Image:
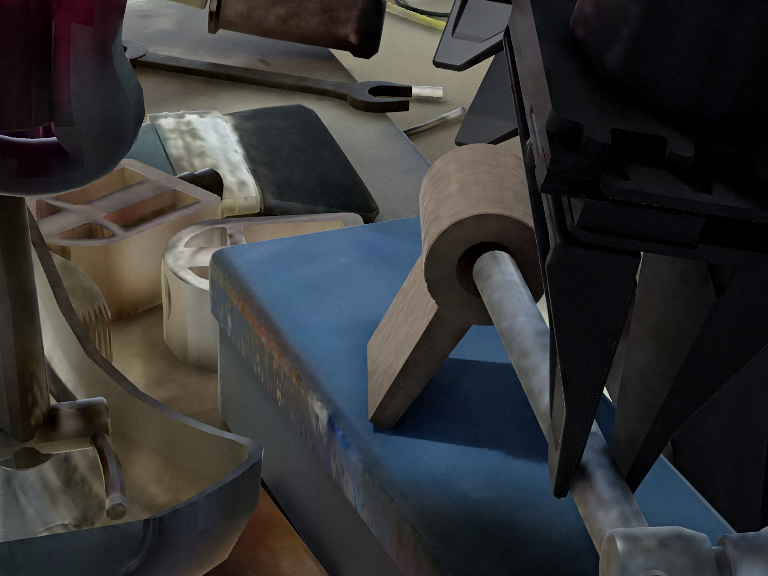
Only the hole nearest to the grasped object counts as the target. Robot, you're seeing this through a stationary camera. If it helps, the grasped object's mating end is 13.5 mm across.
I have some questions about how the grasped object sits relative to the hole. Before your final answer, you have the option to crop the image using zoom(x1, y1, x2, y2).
zoom(420, 190, 620, 390)
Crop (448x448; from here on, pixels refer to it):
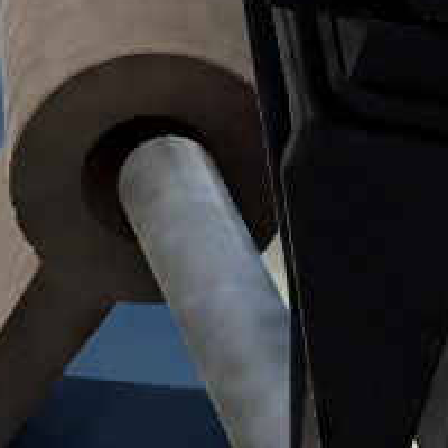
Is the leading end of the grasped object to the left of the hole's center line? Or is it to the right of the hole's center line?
Right
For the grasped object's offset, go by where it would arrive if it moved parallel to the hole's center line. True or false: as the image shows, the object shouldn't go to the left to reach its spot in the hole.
False
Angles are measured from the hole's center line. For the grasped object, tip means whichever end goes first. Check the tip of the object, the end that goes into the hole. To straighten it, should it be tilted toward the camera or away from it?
Toward the camera
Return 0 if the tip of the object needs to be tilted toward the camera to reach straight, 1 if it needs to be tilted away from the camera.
0
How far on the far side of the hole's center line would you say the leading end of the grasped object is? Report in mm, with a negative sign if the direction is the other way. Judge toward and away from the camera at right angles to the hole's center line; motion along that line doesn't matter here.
-1.9
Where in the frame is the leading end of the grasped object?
[166, 180]
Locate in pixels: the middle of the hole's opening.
[151, 179]
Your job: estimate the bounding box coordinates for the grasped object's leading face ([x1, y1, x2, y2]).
[116, 133, 216, 228]
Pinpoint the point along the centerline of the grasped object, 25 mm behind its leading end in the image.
[198, 247]
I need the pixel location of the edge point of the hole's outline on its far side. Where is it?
[158, 243]
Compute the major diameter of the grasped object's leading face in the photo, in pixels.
100
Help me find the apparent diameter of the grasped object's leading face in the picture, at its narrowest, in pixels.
92
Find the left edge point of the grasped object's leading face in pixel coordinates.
[116, 188]
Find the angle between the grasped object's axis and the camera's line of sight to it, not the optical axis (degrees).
22
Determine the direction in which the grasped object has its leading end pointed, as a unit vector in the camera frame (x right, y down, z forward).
[-0.13, -0.35, 0.93]
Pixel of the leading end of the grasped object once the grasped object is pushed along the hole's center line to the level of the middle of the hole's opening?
[164, 165]
